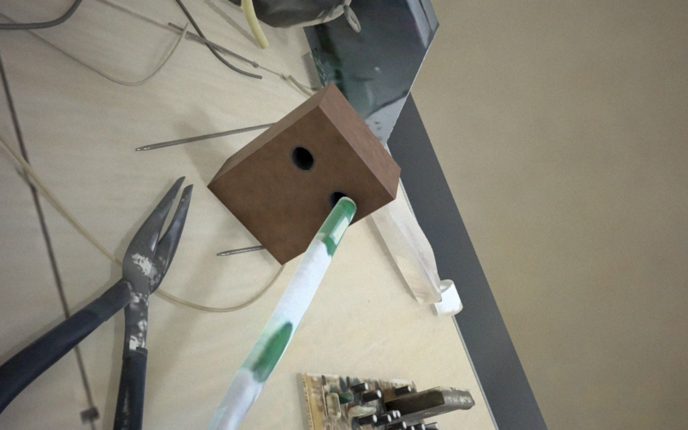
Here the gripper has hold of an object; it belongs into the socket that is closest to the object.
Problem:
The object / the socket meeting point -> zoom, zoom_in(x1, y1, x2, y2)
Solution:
zoom_in(300, 160, 400, 260)
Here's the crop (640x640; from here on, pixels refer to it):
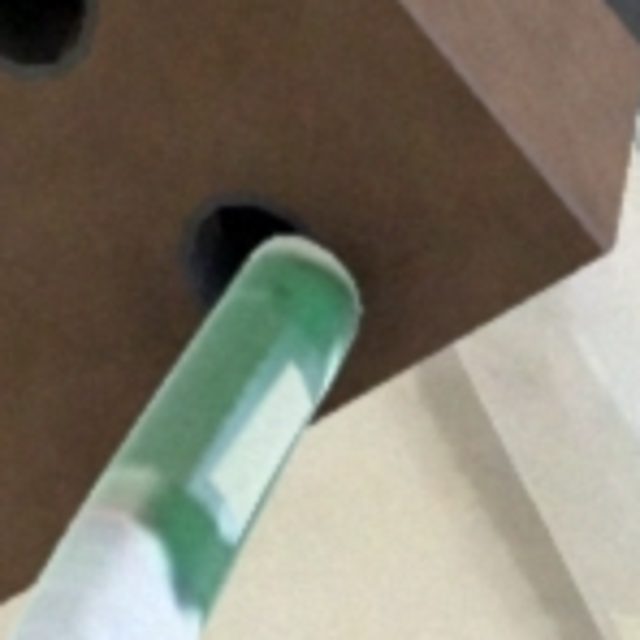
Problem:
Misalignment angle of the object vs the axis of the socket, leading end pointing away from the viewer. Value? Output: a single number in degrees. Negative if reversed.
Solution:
-7
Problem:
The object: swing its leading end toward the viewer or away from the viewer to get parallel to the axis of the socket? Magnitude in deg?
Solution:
Away, 7°
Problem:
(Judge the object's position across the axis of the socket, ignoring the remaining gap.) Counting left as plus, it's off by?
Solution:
-4.2 mm
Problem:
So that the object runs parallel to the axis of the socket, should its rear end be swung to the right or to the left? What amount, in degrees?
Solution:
Right, 8°
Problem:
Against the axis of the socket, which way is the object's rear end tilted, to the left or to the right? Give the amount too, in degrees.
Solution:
Left, 8°
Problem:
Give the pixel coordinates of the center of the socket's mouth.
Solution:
[256, 274]
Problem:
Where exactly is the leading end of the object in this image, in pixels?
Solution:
[305, 292]
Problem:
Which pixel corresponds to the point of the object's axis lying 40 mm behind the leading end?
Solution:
[129, 600]
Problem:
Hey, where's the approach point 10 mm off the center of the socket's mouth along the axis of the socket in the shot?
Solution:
[235, 338]
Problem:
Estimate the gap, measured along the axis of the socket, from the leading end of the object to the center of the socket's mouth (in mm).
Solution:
2.1 mm
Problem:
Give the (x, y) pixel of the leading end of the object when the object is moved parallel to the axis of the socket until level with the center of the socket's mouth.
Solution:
[309, 278]
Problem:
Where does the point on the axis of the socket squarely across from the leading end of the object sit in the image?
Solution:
[252, 287]
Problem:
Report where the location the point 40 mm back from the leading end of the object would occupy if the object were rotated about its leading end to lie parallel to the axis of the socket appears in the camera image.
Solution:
[217, 580]
